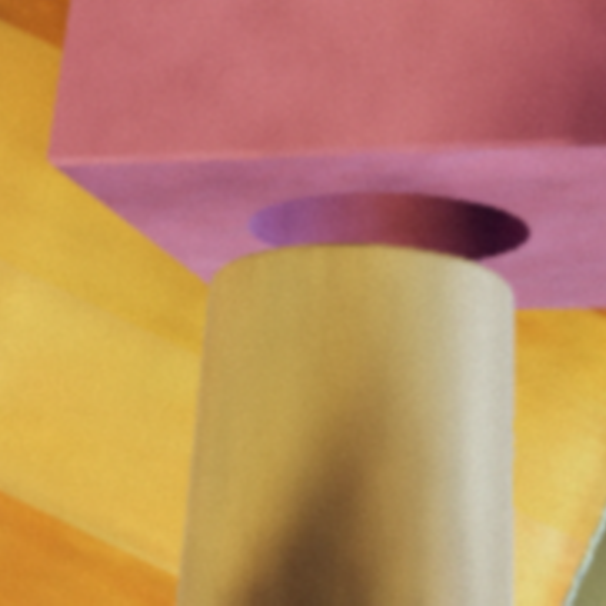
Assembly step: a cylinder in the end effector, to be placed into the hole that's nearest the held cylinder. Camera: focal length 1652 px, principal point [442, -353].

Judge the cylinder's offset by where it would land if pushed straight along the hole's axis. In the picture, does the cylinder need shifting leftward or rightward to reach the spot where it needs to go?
It needs shifting rightward.

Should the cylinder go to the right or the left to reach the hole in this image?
The right

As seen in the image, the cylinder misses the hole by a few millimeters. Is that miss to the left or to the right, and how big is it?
To the left, 2.5 mm

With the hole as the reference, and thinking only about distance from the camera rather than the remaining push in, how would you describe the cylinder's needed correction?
Further from the camera

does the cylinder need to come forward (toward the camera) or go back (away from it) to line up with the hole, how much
back, 18.1 mm

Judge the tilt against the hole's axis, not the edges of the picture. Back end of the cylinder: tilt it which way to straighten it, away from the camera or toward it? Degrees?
Away from the camera, 3°

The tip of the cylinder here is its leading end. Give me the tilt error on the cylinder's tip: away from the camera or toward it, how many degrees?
Away from the camera, 3°

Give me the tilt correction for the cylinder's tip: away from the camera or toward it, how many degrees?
Toward the camera, 3°
